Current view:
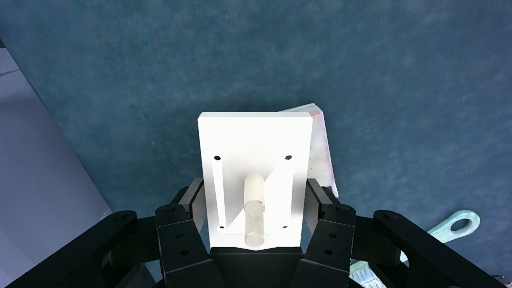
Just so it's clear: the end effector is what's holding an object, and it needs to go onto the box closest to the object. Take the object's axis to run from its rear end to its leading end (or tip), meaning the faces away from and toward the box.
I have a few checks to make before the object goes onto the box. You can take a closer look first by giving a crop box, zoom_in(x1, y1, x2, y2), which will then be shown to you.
zoom_in(110, 8, 390, 288)
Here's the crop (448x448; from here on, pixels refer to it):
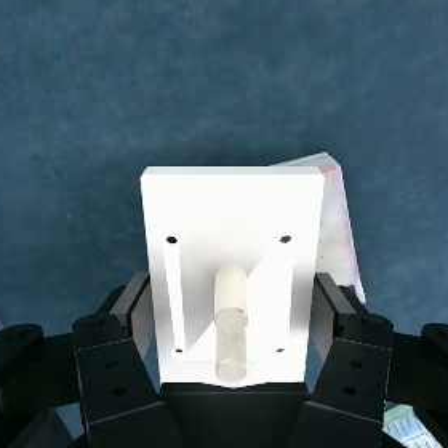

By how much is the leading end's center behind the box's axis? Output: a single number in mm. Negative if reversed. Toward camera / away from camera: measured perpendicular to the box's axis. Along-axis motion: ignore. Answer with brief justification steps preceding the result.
Leading end at (232, 286), box at (298, 254)
Gap along the axis ≈ 24.8 mm
Pushed straight on, it lands at (231, 255)
Its miss has a component of 11.9 px toward the viewer
Scale that way ≈ 1.91 px/mm
Offset = 11.9 / 1.91 = 6.2 mm
Answer: -6.2

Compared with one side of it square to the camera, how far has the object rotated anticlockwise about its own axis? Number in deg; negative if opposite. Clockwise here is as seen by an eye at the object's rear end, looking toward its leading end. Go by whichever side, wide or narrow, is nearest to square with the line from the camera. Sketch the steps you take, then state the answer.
Across its leading end, its midline runs from (157, 286) to (307, 286)
Square to the camera, that would run from (157, 287) to (307, 286)
So it's rolled about 0°
Answer: 0

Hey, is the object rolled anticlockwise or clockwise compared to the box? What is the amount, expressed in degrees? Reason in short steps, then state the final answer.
Across its leading end, its midline runs from (157, 286) to (307, 286)
Matched to the box, that would run from (161, 303) to (305, 269)
So it's rolled about 16° clockwise
Answer: Clockwise, 16°

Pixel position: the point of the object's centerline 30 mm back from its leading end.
(232, 339)

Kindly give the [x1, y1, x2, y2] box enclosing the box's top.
[219, 164, 366, 329]

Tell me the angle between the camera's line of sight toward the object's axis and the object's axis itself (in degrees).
34°

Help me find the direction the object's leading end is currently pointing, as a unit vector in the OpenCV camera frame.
[-0.01, -0.41, 0.91]

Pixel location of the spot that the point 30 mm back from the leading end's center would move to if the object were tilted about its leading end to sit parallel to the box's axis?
(234, 339)

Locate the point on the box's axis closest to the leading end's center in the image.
(309, 286)
